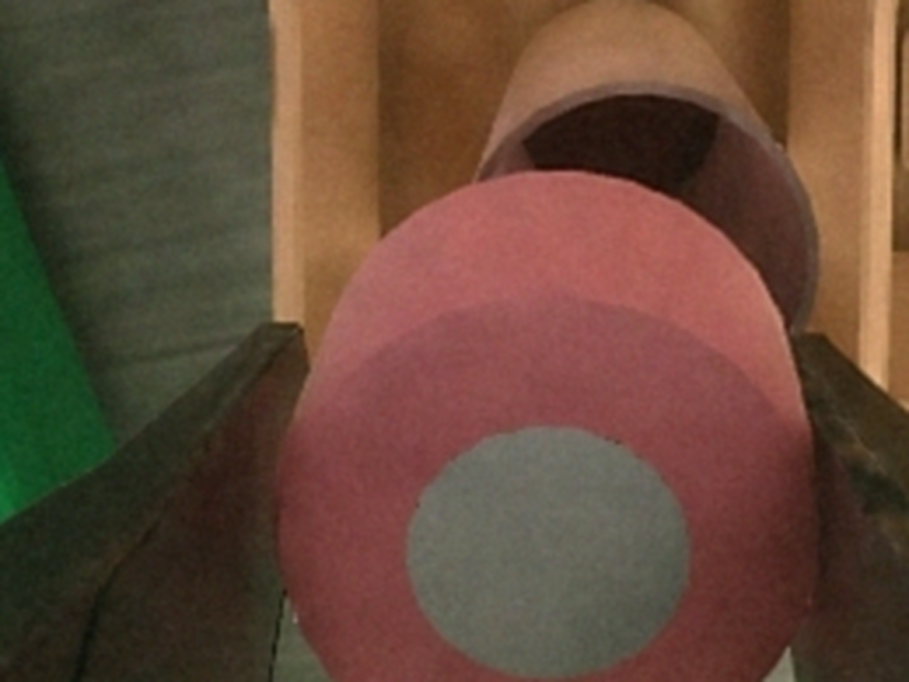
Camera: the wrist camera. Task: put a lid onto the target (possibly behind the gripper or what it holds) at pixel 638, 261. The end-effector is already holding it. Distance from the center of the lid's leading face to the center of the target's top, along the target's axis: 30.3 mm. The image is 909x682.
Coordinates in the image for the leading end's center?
[556, 395]
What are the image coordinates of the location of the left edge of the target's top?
[454, 267]
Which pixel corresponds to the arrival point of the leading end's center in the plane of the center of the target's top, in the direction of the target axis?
[561, 303]
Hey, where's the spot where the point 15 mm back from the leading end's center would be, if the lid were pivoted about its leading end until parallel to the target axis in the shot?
[552, 458]
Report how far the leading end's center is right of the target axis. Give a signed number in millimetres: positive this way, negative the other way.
-8.8
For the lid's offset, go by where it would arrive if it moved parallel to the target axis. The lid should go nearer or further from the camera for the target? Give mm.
Nearer, 4.5 mm.
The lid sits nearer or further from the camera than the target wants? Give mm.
Further, 4.5 mm.
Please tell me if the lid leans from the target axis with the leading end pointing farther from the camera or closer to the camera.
Closer
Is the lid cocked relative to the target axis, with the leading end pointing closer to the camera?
Yes
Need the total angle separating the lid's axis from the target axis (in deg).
9
